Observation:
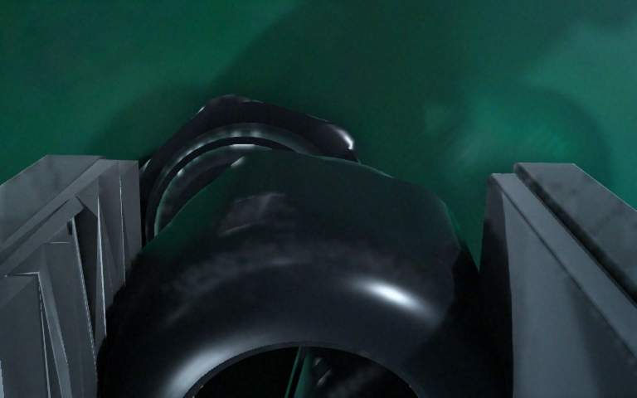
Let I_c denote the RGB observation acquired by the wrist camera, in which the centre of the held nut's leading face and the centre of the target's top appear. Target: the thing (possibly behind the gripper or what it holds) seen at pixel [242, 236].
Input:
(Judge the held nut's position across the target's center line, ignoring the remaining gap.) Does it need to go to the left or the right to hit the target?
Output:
left

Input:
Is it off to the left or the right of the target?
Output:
right

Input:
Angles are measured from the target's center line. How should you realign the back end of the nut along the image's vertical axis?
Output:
Tilt it up

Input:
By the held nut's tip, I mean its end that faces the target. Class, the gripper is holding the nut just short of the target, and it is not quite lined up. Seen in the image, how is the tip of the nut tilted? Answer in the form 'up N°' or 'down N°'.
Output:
up 21°

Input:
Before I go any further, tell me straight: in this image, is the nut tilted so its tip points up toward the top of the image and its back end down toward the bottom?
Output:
Yes

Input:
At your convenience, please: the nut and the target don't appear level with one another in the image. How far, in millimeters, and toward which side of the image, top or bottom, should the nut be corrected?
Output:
Toward the top, 7.0 mm

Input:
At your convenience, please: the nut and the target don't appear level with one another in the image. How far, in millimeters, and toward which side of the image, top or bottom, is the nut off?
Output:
Toward the bottom, 7.0 mm

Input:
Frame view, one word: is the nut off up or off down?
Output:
down
